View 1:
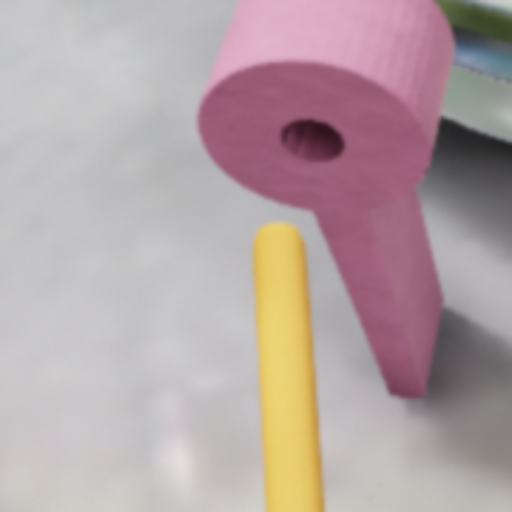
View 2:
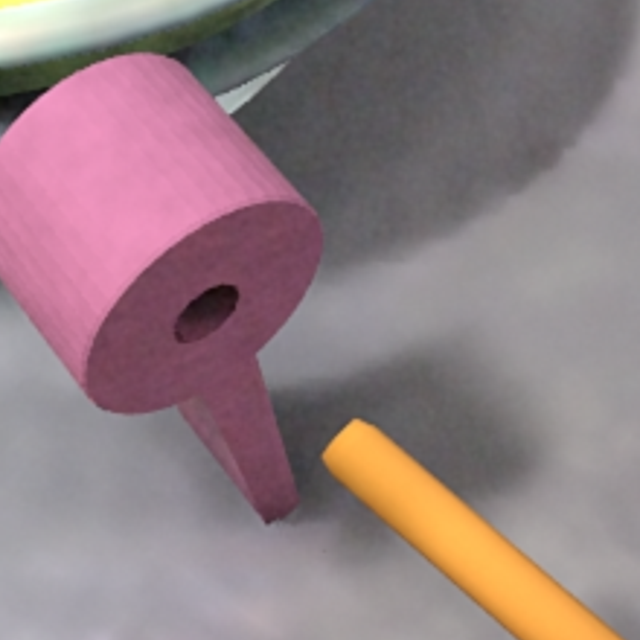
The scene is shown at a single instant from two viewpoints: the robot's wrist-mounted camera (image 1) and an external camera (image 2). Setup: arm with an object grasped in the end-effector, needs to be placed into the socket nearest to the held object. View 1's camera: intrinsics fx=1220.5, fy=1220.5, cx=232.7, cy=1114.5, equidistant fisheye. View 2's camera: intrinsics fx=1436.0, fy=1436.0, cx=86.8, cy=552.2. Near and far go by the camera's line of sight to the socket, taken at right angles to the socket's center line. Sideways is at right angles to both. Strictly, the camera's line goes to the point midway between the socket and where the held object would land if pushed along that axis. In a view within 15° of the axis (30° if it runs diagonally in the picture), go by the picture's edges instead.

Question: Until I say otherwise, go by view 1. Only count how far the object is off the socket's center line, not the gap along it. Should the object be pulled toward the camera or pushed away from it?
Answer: pushed

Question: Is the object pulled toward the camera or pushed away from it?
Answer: pulled

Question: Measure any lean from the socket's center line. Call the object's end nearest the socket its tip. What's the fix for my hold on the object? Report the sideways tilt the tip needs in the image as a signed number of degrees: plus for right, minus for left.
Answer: 16°

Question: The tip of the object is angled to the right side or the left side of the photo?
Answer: It is angled to the left side.

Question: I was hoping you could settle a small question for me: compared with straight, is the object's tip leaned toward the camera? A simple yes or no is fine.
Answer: Yes

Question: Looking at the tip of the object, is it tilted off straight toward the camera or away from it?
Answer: Toward

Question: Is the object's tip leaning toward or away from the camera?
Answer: It's leaning toward the camera.
